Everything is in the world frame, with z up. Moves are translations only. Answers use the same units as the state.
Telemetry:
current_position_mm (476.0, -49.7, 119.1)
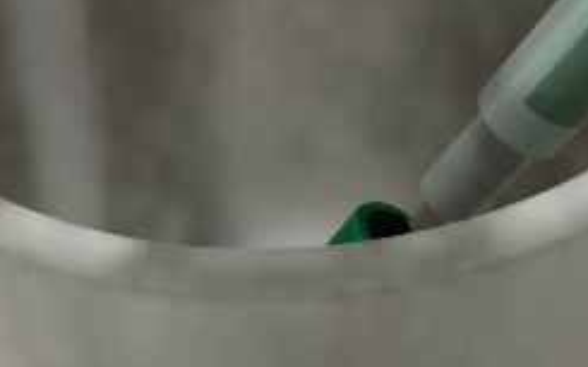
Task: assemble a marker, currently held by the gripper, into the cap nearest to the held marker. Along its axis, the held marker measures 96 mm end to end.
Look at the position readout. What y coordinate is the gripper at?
-49.7 mm
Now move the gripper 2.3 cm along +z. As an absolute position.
(476.0, -49.7, 142.1)
